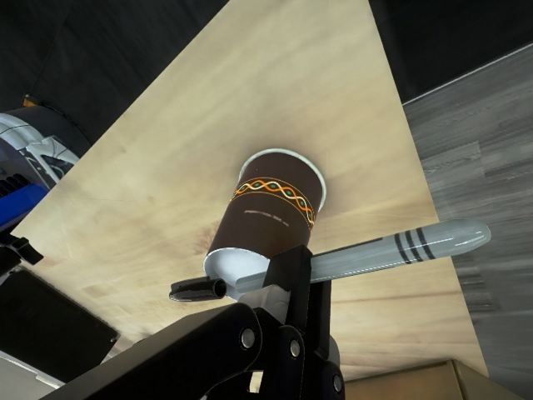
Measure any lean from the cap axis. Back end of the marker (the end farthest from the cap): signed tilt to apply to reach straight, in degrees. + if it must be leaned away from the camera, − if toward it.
10°
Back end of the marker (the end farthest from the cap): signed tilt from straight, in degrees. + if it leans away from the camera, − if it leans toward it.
-10°
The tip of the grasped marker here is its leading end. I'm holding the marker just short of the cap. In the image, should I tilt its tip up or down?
Up
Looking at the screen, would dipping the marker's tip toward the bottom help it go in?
No
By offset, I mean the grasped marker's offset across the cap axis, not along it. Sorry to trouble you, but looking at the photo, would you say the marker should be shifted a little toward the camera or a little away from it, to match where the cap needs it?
away
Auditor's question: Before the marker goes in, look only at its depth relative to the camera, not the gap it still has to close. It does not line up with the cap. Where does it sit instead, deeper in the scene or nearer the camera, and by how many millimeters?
Nearer the camera, 2.3 mm
